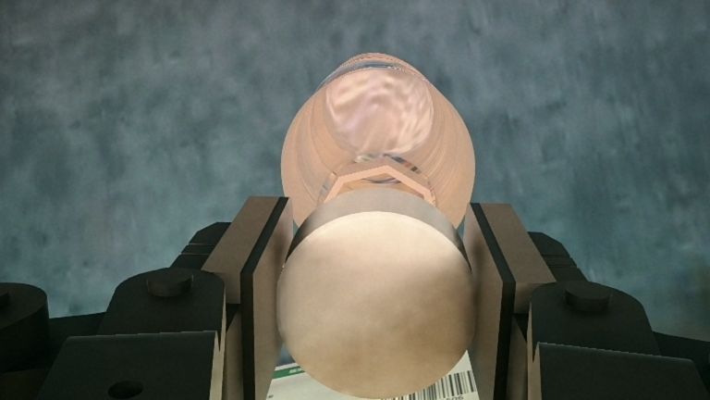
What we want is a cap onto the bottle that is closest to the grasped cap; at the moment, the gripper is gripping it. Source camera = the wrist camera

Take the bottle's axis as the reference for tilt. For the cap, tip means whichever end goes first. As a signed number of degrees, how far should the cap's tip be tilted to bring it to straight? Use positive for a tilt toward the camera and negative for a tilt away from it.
-3.2°
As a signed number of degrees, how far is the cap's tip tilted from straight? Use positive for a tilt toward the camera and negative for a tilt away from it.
+3.2°
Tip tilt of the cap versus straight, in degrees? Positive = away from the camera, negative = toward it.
-3.2°
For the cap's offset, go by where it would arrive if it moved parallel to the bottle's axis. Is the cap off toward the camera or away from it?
away
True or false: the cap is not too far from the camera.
False
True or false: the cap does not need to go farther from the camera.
True
